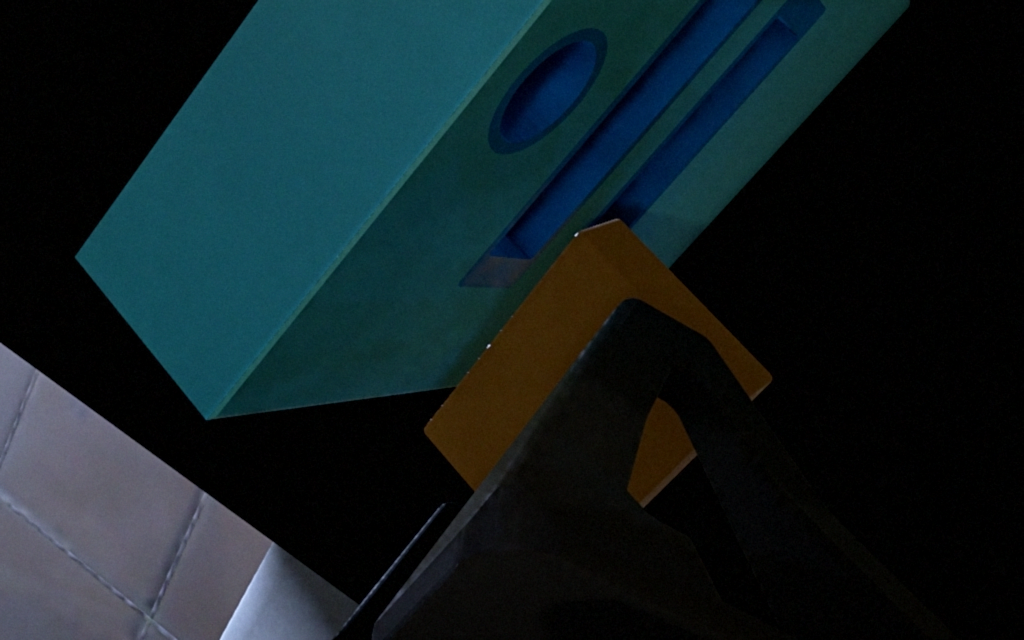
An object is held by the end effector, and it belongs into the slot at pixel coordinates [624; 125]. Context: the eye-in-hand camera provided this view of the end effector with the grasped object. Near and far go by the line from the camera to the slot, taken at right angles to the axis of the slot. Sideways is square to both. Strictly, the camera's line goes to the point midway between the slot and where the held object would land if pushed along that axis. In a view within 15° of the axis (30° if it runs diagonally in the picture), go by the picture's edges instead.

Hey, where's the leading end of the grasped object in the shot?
(515, 327)

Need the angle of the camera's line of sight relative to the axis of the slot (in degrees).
70.4°

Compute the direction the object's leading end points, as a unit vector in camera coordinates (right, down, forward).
[-0.65, -0.72, 0.24]

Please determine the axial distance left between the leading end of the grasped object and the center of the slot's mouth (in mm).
3.1 mm

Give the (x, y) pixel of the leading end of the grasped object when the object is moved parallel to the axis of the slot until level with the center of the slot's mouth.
(503, 314)

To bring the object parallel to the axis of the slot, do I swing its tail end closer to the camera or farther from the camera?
Closer

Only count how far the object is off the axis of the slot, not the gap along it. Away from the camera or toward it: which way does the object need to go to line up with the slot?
toward

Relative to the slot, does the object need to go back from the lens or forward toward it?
Forward toward the lens, 22.8 mm.

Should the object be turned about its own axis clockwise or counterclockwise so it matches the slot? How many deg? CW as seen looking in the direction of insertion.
Clockwise, 16.1°

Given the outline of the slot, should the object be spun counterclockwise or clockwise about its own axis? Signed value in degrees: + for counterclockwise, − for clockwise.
-16.1

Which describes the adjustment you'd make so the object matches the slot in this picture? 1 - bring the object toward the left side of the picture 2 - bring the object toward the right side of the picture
2

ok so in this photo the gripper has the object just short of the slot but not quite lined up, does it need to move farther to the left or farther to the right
farther to the right
